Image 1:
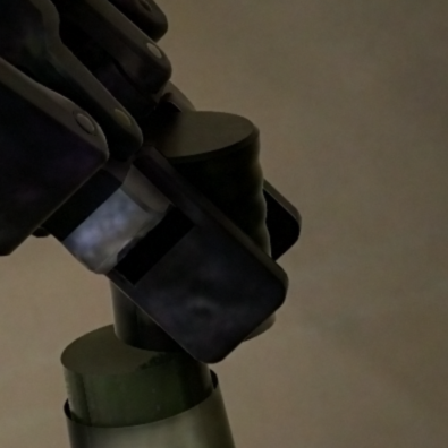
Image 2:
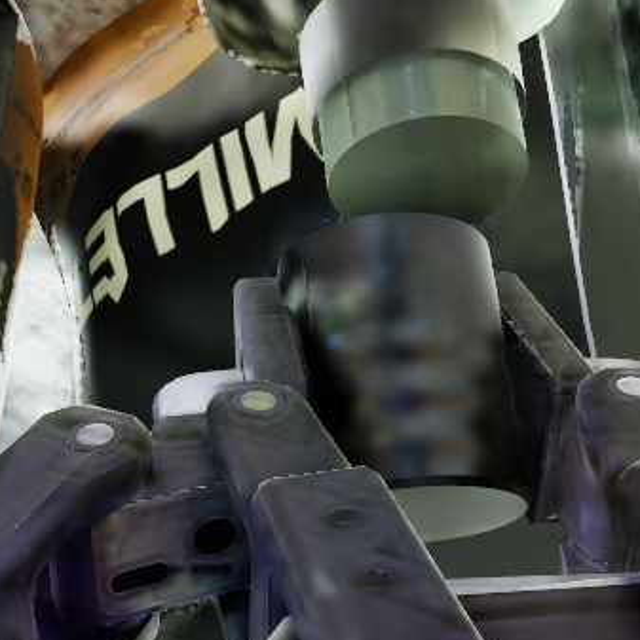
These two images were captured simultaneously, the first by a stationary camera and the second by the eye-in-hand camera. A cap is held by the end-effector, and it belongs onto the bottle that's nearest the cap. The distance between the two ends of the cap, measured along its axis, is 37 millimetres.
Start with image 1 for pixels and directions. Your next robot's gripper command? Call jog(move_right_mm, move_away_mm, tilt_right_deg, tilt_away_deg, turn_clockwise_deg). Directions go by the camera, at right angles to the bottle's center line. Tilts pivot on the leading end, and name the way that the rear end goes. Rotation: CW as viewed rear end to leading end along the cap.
jog(-13.1, 7.5, -5, 0, 0)

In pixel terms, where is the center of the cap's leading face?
(195, 322)

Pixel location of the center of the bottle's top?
(130, 345)

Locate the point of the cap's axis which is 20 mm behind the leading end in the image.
(185, 222)

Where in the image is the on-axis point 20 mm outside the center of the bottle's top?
(109, 249)

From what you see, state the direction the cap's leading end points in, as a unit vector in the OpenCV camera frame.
[0.11, 0.94, 0.33]

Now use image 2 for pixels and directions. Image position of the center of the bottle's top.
(427, 180)

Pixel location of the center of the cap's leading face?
(381, 265)

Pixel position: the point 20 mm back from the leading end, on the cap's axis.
(398, 393)

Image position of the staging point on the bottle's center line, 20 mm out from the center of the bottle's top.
(446, 304)

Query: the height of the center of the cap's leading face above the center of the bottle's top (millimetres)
5

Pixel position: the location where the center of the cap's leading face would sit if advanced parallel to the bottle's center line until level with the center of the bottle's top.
(378, 238)

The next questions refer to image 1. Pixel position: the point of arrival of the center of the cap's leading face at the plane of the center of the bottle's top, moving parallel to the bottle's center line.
(200, 345)
